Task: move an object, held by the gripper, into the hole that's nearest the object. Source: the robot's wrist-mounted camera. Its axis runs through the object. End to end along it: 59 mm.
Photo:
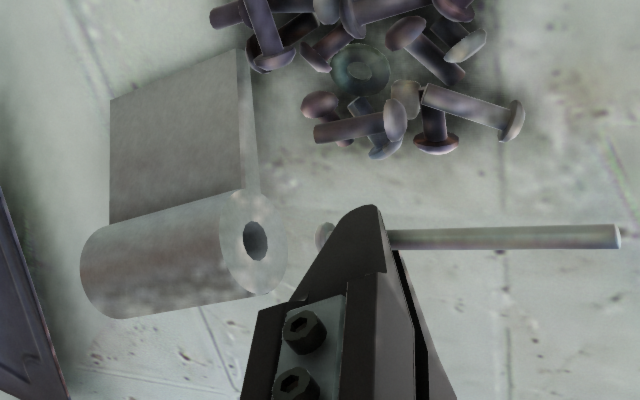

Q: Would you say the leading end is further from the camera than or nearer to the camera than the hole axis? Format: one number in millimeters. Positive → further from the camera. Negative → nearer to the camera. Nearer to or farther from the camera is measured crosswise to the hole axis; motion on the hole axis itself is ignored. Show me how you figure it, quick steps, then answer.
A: Leading end at (320, 239), hole at (255, 240)
Gap along the axis ≈ 13.8 mm
Pushed straight in, it lands at (266, 250)
Its miss has a component of 8.3 px further from the camera
Scale that way ≈ 2.98 px/mm
Offset = 8.3 / 2.98 = 2.8 mm
Final answer: 2.8
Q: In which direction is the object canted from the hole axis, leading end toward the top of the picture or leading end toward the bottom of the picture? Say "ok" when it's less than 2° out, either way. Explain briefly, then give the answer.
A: Leading end at (320, 239)
50 mm back along its center line: (558, 234)
If it were straight, that would be at (571, 185)
The difference has a component of 43.3 px toward the bottom of the picture
At about 6.36 px/mm, that's 43.3 / 6.36 = 6.8 mm
Its tail end leans asin(6.8 / 50) = 8° that way, so its leading end points toward the top of the picture
Final answer: Up
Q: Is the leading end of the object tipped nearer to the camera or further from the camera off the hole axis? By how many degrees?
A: Further, 10°
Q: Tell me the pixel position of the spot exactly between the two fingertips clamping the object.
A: (369, 216)
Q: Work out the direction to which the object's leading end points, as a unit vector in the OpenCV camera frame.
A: [-0.73, 0.05, 0.68]
